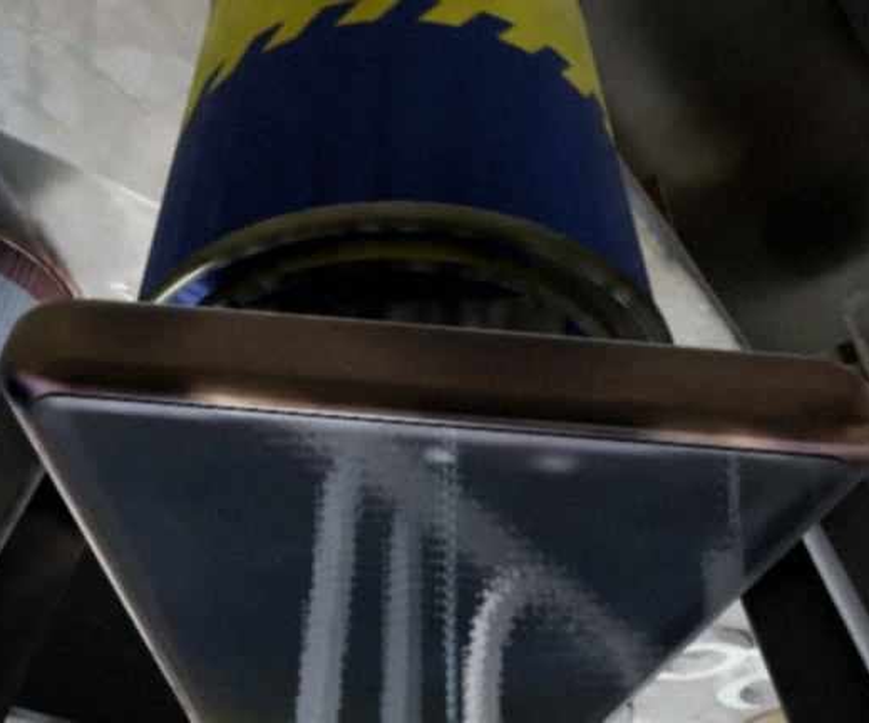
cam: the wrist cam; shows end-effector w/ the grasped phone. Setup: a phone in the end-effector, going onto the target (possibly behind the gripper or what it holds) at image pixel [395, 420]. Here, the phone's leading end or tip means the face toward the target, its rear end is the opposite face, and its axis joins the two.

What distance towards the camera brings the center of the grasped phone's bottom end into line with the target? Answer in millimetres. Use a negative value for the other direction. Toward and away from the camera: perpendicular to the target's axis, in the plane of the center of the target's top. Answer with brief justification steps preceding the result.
Leading end at (397, 628), target at (395, 420)
Gap along the axis ≈ 42.8 mm
Pushed straight on, it lands at (397, 416)
Its miss has a component of 4.4 px closer to the camera
Scale that way ≈ 2.74 px/mm
Offset = 4.4 / 2.74 = 1.6 mm
So: -1.6
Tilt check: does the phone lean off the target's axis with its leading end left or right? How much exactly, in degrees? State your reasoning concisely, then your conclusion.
Leading end at (397, 628)
10 mm back along its center line: (393, 690)
If it were straight, that would be at (397, 690)
The difference has a component of 3.8 px left
At about 6.21 px/mm, that's 3.8 / 6.21 = 0.6 mm
Its rear end leans asin(0.6 / 10) = 3° that way, so its leading end points right
So: 3° right
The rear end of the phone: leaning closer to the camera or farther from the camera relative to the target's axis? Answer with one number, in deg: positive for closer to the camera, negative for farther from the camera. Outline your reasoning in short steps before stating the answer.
Leading end at (397, 628)
10 mm back along its center line: (393, 690)
If it were straight, that would be at (397, 690)
The difference has a component of 0.0 px farther from the camera
At about 1.78 px/mm, that's 0.0 / 1.78 = 0.0 mm
Its rear end leans asin(0.0 / 10) = 0° that way
So: 0
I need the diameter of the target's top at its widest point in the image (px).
568
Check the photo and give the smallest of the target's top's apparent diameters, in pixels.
322
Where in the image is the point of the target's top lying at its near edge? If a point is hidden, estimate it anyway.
(394, 215)
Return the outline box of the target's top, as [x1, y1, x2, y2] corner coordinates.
[112, 216, 679, 539]
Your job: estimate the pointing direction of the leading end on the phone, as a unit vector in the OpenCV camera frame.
[0.06, -0.80, 0.60]
